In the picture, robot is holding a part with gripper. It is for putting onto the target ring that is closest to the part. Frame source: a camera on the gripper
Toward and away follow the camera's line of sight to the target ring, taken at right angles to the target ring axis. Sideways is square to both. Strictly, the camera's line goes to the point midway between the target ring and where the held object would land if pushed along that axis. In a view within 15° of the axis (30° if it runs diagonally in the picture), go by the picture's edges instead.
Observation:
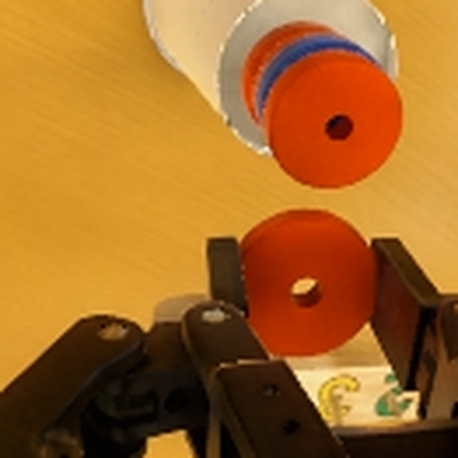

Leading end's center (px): (299, 276)
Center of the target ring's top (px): (339, 128)
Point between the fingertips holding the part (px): (300, 269)
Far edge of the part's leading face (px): (333, 330)
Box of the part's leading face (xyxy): [226, 206, 370, 341]
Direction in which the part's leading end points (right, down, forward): [-0.02, -0.31, 0.95]
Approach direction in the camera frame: [-0.13, -0.49, 0.86]
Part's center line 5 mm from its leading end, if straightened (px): (305, 288)
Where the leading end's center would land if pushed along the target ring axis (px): (280, 233)

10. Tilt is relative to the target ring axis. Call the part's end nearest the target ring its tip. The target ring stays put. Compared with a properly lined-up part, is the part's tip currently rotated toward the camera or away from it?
The tip is rotated 13° away from the camera.

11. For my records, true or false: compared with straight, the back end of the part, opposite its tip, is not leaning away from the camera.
True

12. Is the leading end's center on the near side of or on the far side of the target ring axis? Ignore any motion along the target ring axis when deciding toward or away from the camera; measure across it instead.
Far side

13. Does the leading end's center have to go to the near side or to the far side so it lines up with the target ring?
Near side
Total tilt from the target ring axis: 13 degrees
